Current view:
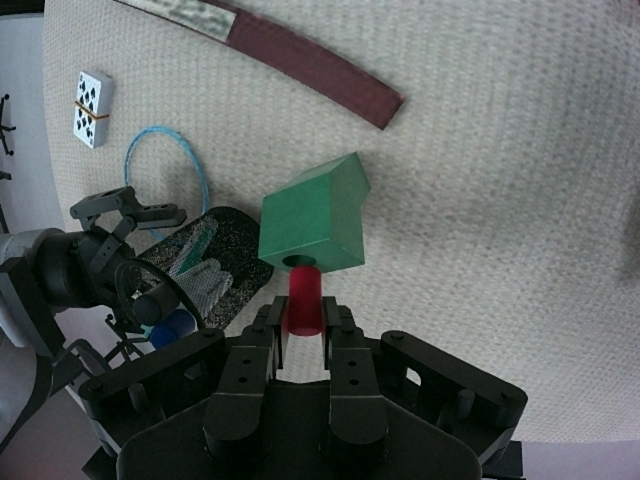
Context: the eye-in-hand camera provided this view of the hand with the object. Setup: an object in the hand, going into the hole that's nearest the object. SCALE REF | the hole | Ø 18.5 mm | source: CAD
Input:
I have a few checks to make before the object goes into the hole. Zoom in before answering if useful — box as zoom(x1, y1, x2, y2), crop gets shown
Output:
zoom(240, 230, 380, 370)
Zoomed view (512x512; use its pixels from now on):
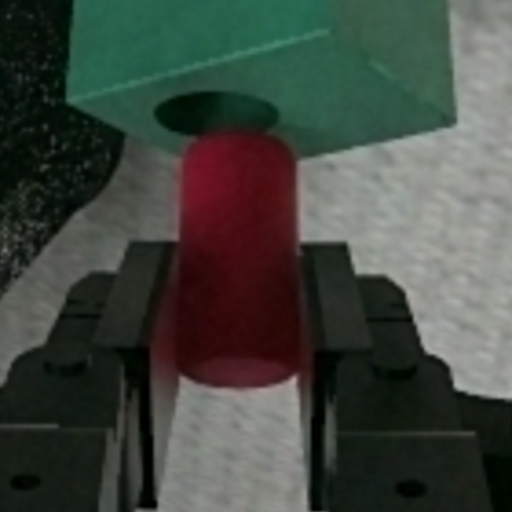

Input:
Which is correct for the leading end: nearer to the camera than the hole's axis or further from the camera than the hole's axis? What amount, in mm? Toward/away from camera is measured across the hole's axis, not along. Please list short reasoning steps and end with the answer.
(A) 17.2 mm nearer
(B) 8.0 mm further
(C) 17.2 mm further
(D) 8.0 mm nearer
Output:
Leading end at (239, 154), hole at (216, 116)
Gap along the axis ≈ 3.0 mm
Pushed straight in, it lands at (239, 136)
Its miss has a component of 19.5 px further from the camera
Scale that way ≈ 2.45 px/mm
Offset = 19.5 / 2.45 = 8.0 mm
Final answer: B

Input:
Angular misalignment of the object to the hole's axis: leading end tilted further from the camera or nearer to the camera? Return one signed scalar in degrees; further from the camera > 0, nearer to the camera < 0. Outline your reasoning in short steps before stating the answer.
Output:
If it were straight, the object would be seen about 70° from end-on
It's seen about 61° from end-on
Its rear end leans 70 - 61 = 9° nearer to the camera, so its leading end points further from the camera
Final answer: 9
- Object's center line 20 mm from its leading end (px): (238, 276)
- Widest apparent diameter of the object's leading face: 115 px
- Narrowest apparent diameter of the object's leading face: 56 px
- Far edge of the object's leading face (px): (238, 181)
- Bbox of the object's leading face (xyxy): [181, 124, 296, 181]
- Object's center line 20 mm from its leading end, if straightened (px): (238, 283)
